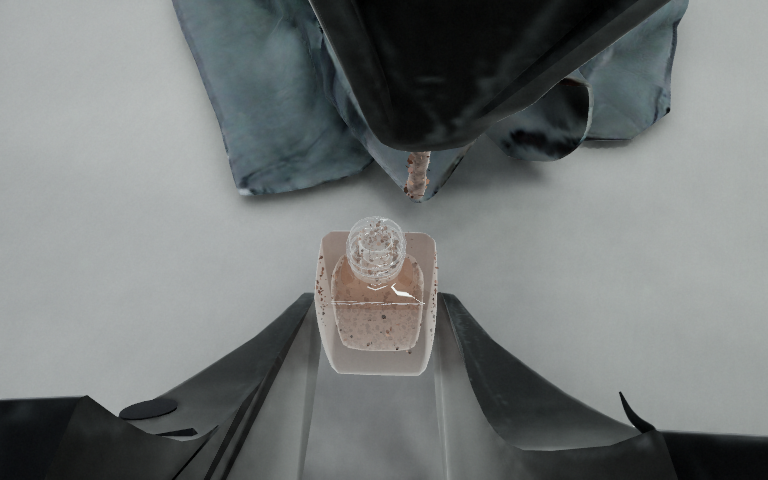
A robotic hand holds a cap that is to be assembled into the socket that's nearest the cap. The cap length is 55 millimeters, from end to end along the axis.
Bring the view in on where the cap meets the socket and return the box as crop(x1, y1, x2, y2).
crop(320, 120, 480, 280)
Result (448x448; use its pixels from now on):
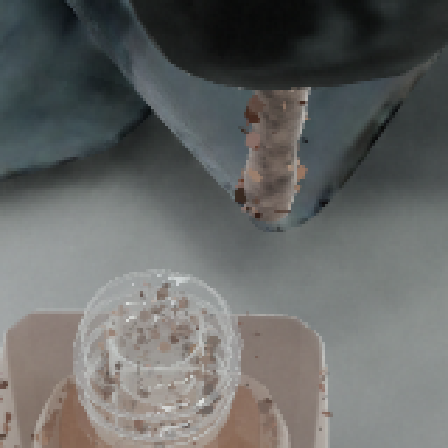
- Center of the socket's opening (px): (156, 326)
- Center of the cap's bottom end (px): (262, 205)
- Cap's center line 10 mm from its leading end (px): (272, 118)
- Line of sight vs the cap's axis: 32°
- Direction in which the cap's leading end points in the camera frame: [-0.01, 0.46, 0.89]
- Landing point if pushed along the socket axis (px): (257, 271)
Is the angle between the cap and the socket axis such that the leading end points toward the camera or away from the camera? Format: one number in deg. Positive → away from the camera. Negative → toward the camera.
8
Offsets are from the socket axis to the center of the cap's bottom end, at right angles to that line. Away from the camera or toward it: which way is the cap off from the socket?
away
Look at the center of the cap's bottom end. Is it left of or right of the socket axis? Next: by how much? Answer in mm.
Right, 7.0 mm
